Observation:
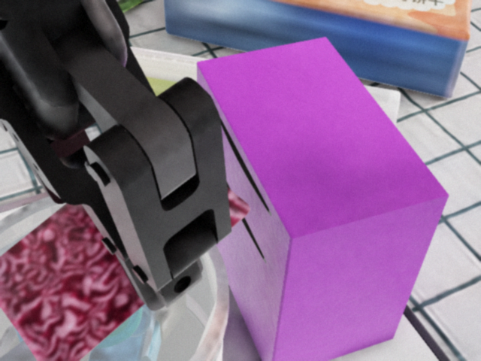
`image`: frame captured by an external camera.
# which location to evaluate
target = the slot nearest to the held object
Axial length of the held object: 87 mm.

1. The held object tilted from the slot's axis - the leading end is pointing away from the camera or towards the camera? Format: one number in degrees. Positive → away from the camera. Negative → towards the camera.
0

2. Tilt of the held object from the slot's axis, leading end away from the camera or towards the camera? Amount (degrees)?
0 degrees

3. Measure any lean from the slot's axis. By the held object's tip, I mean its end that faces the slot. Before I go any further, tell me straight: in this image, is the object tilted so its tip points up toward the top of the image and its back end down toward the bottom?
Yes
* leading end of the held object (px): (204, 167)
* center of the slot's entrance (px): (239, 157)
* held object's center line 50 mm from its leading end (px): (99, 256)
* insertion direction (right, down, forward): [0.93, -0.23, 0.27]
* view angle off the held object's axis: 78 degrees
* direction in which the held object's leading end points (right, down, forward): [0.73, -0.64, 0.23]
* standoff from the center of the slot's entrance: 13.7 mm
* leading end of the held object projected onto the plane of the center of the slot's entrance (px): (239, 158)
